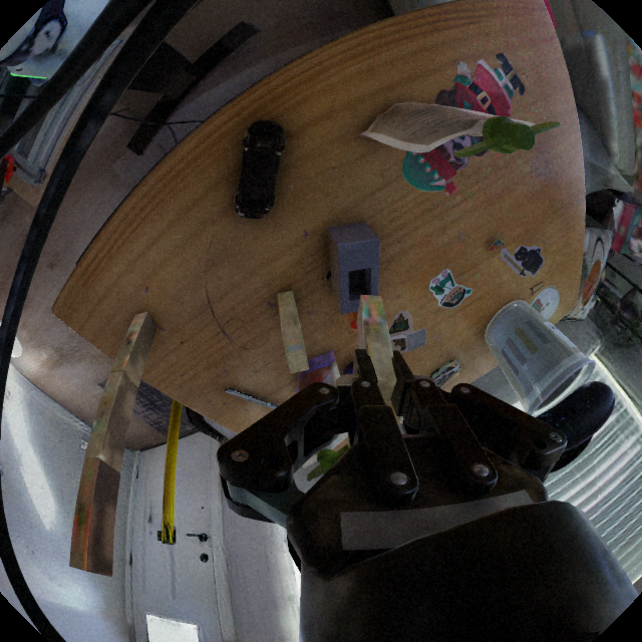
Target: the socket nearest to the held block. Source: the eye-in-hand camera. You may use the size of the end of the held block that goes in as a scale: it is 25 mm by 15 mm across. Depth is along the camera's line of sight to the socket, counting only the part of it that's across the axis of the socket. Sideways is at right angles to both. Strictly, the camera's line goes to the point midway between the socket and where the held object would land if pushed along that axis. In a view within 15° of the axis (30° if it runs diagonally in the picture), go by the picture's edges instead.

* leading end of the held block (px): (368, 309)
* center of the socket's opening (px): (360, 284)
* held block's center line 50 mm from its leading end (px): (376, 360)
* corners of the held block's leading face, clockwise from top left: (360, 294), (381, 295), (375, 322), (356, 321)
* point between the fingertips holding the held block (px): (375, 364)
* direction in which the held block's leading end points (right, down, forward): [0.03, -0.64, 0.77]
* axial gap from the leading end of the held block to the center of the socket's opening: 31 mm
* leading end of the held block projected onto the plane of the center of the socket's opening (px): (356, 286)
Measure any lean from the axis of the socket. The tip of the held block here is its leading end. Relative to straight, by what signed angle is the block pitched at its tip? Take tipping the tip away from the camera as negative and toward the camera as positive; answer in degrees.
-6°
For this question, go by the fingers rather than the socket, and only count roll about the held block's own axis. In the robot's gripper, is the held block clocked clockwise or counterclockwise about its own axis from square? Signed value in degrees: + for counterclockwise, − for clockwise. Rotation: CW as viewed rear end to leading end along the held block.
0
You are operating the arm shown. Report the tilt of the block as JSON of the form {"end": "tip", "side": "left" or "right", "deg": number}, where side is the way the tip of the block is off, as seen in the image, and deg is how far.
{"end": "tip", "side": "right", "deg": 11}
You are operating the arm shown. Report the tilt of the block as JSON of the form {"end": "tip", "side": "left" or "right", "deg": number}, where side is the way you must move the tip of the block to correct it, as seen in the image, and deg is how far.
{"end": "tip", "side": "left", "deg": 11}
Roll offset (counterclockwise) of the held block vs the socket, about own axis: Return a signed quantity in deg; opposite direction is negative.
-8
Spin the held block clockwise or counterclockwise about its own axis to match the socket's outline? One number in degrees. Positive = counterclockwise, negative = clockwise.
+8
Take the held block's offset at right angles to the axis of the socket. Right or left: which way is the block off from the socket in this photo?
It's off to the left.
